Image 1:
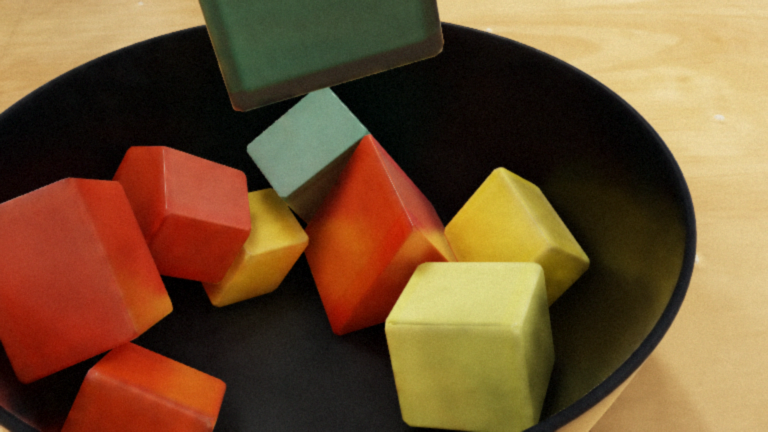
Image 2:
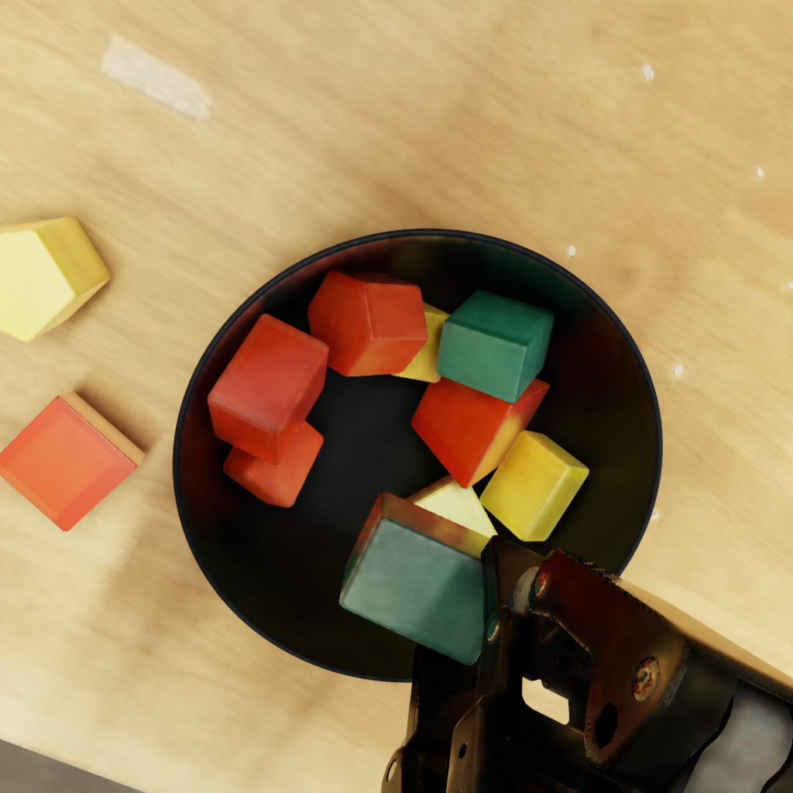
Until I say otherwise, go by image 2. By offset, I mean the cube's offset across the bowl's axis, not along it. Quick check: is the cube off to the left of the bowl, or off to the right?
It's off to the left.

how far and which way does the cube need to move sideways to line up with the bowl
6 mm right

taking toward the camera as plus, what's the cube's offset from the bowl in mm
-10 mm

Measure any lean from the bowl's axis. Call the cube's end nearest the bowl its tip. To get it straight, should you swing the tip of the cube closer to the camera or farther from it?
closer
